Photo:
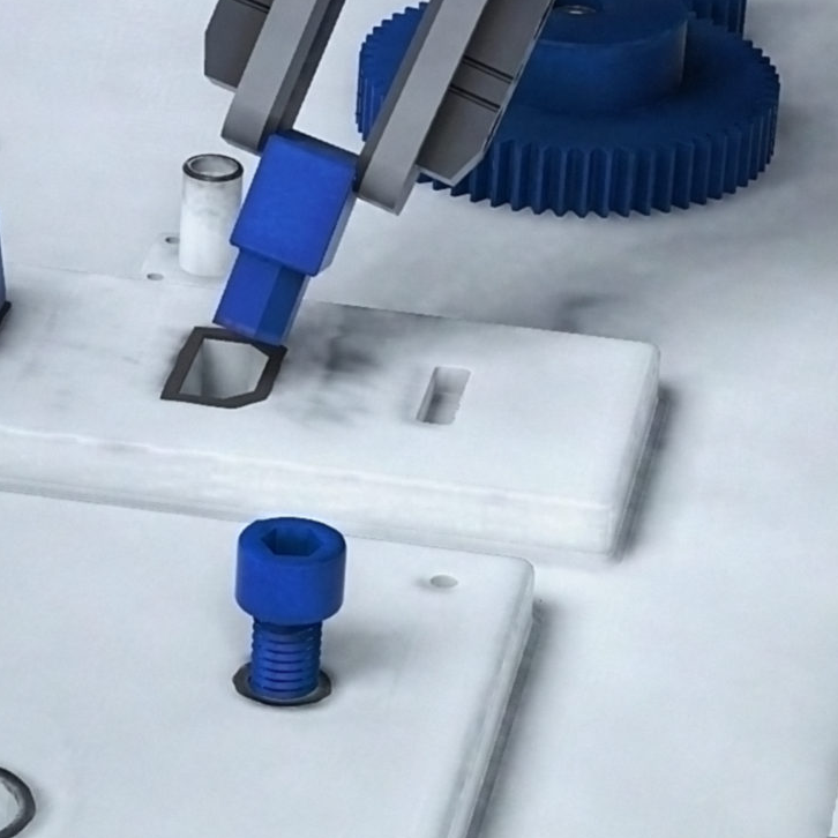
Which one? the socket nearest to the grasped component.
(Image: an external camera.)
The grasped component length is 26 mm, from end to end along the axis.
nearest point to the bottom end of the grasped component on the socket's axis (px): [228, 317]
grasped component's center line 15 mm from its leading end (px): [292, 222]
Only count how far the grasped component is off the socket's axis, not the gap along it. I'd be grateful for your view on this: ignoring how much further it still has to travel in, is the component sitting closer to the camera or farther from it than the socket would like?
closer
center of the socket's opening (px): [226, 367]
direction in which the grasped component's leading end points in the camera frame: [-0.37, 0.92, 0.12]
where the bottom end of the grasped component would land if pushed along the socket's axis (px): [248, 380]
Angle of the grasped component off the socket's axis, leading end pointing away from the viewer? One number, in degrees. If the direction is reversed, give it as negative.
-19.1
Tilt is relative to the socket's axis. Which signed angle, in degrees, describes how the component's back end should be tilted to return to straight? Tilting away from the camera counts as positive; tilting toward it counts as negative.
-19.1°
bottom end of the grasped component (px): [251, 330]
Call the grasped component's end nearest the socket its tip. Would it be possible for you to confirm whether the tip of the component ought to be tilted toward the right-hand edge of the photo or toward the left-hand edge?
It ought to be tilted toward the right-hand edge.
